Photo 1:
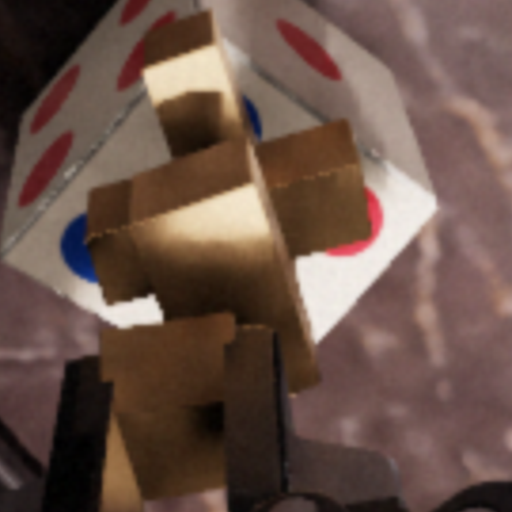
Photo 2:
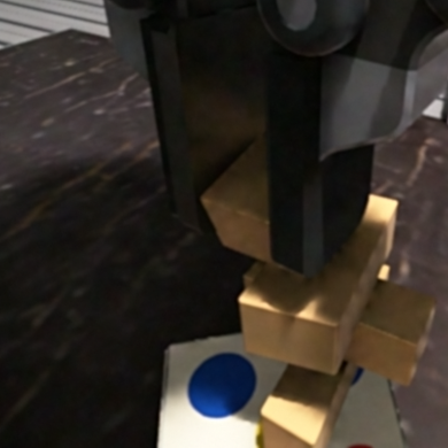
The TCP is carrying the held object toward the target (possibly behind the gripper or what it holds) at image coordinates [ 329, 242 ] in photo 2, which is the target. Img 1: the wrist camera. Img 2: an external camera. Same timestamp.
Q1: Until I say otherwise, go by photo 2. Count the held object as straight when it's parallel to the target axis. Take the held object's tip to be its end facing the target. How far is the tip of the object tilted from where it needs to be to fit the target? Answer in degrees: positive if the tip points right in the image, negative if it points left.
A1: +9°
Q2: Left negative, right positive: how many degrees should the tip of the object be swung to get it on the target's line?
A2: -9°
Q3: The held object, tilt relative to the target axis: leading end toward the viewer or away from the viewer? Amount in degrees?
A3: Away, 12°
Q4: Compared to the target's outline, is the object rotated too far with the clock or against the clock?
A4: with
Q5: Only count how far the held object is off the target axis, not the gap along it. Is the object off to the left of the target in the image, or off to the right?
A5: It's off to the left.
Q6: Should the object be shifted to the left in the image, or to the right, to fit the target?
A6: It should be shifted to the right.
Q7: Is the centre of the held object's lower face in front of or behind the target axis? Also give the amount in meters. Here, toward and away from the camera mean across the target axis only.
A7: Behind, 0.0015 m
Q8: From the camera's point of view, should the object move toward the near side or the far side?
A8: Toward the near side.
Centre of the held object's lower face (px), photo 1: (181, 363)
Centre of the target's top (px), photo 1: (229, 313)
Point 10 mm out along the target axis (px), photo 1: (232, 356)
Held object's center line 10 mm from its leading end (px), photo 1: (184, 422)
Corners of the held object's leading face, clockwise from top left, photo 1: (98, 328), (230, 303), (259, 395), (136, 418)
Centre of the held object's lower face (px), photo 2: (291, 217)
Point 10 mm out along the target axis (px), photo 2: (331, 204)
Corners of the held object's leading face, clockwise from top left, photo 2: (281, 169), (353, 191), (303, 278), (222, 245)
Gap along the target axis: 0.0057 m
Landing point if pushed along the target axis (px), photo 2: (291, 238)
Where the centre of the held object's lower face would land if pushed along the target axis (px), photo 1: (181, 339)
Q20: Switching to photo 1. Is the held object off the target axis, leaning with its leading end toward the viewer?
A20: Yes
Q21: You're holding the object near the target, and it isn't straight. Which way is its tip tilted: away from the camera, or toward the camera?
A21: toward
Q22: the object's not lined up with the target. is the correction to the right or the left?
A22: to the right
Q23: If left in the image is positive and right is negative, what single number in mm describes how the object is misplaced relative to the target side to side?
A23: +6.8 mm
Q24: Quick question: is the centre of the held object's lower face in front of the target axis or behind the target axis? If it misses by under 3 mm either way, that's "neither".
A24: Behind
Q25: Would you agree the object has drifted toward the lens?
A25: No
